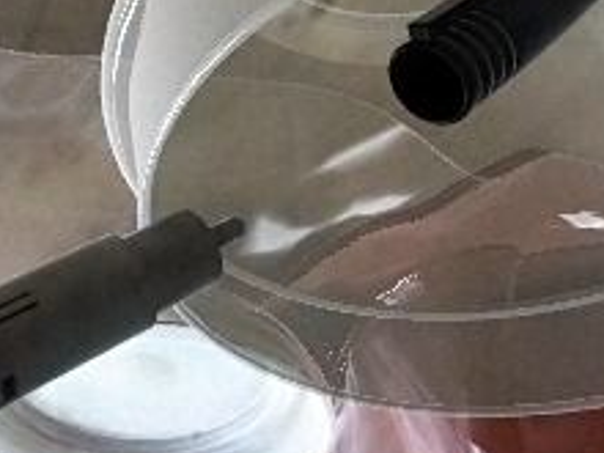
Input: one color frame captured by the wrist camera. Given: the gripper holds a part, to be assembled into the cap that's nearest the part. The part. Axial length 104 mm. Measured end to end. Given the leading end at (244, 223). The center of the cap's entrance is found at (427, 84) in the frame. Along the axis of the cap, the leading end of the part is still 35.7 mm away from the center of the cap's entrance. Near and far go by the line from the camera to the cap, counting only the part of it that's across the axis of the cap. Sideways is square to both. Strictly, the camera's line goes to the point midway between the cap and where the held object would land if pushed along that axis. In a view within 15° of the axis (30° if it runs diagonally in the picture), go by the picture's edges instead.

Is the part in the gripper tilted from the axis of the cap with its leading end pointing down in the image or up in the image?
down
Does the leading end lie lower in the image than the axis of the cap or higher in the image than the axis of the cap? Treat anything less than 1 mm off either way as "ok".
ok
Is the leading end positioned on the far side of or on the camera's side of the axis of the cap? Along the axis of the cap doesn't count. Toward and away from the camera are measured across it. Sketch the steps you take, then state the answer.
Leading end at (244, 223), cap at (427, 84)
Gap along the axis ≈ 35.7 mm
Pushed straight in, it lands at (413, 97)
Its miss has a component of 18.5 px away from the camera
Scale that way ≈ 5.62 px/mm
Offset = 18.5 / 5.62 = 3.3 mm
Answer: far side
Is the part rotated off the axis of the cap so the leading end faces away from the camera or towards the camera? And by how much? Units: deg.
towards, 3 degrees
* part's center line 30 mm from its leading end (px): (25, 331)
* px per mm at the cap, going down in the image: 7.7
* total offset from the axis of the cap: 3.3 mm
